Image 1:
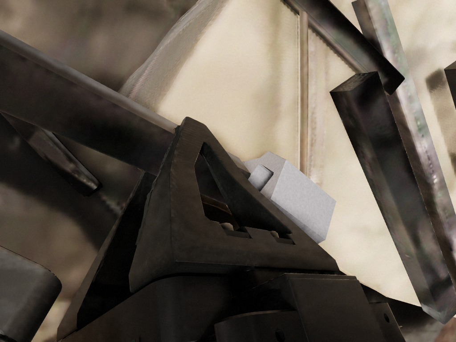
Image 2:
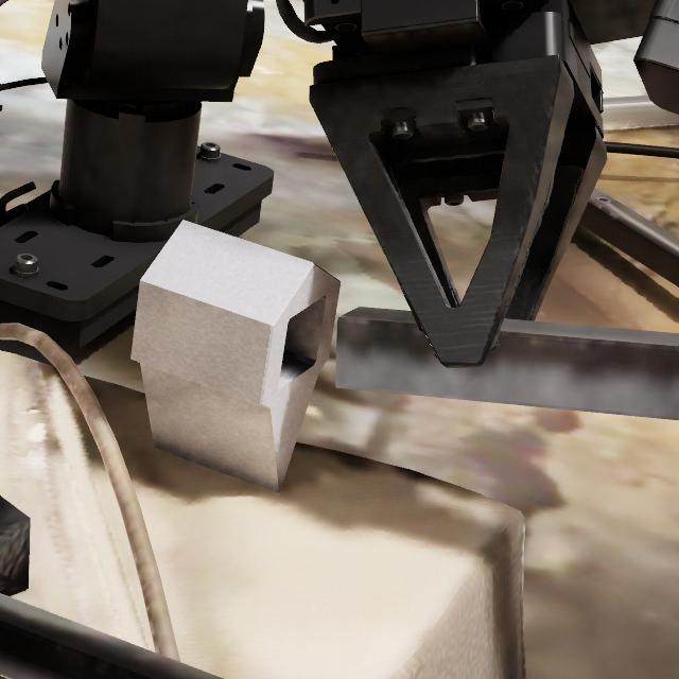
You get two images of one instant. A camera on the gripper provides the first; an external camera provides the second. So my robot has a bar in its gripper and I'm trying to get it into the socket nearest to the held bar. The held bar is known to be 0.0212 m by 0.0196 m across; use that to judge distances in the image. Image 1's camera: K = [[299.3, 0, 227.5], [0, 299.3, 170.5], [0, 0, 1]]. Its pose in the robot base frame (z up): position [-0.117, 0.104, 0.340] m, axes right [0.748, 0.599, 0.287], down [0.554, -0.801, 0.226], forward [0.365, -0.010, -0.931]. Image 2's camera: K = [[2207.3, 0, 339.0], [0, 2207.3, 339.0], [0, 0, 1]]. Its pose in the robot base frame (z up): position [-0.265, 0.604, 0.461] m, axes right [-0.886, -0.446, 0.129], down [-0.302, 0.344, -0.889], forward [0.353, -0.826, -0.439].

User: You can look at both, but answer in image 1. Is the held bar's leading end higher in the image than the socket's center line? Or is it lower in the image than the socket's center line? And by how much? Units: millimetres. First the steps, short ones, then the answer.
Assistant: Leading end at (233, 180), socket at (253, 184)
Gap along the axis ≈ 11.5 mm
Pushed straight in, it lands at (248, 192)
Its miss has a component of 9.3 px toward the bottom of the picture
Scale that way ≈ 1.81 px/mm
Offset = 9.3 / 1.81 = 5.1 mm
Answer: Lower, 5.1 mm
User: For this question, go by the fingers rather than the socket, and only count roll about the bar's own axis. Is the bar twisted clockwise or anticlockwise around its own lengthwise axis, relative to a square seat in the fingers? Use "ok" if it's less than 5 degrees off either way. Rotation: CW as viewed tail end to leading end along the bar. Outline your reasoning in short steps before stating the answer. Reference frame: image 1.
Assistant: Across its leading end, its midline runs from (222, 195) to (244, 165)
Square in the fingers, that would run from (220, 190) to (246, 170)
So it's rolled about 23° anticlockwise
Answer: Anticlockwise
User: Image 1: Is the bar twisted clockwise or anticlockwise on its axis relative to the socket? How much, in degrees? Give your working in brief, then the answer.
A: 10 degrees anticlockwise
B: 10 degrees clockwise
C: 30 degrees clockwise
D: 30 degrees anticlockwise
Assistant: Across its leading end, its midline runs from (222, 195) to (244, 165)
Matched to the socket, that would run from (223, 197) to (243, 163)
So it's rolled about 10° clockwise
Answer: B
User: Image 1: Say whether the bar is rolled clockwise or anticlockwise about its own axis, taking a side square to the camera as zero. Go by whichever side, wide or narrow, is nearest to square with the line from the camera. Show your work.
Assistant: Across its leading end, its midline runs from (222, 195) to (244, 165)
Square to the camera, that would run from (224, 198) to (241, 163)
So it's rolled about 19° clockwise
Answer: Clockwise
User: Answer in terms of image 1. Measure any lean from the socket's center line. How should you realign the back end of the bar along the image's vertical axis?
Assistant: Tilt it up
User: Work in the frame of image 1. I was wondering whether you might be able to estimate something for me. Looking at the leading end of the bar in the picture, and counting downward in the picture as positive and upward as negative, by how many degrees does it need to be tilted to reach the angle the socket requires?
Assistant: +9°
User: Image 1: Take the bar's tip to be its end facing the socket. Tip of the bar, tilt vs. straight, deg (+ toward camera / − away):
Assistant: -10°
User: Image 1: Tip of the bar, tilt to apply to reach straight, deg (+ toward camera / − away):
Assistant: 10°
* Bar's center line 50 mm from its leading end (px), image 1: (149, 140)
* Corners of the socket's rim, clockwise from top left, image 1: (259, 163), (274, 172), (247, 208), (235, 194)
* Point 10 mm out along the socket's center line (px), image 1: (240, 174)
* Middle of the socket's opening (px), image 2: (302, 342)
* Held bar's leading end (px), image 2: (348, 346)
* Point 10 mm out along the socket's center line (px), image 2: (334, 353)
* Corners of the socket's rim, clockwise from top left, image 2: (288, 319), (326, 294), (315, 363), (277, 390)
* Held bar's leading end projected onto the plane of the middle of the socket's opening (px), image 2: (311, 334)
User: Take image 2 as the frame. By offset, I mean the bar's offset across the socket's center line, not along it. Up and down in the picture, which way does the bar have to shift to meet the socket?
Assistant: Down
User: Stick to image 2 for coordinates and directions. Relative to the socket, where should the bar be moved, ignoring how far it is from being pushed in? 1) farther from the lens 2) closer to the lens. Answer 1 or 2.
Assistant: 2
